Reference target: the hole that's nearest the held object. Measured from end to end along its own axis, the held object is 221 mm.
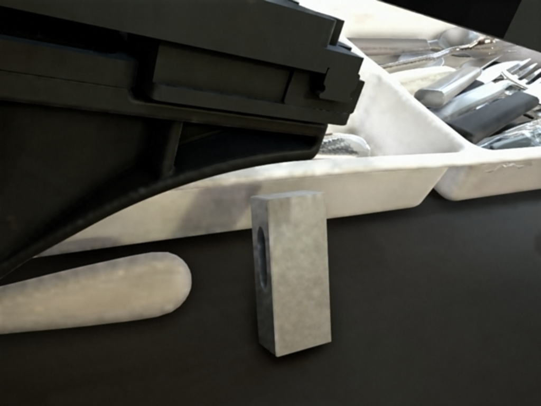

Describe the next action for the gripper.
Shift the held object 2 mm toward the top of the picture and 11 mm nearer to the camera. Then guide it straight in.
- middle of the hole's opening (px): (262, 258)
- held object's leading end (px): (191, 278)
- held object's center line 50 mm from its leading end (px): (22, 307)
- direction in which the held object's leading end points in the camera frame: [0.88, -0.09, 0.48]
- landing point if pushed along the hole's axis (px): (250, 267)
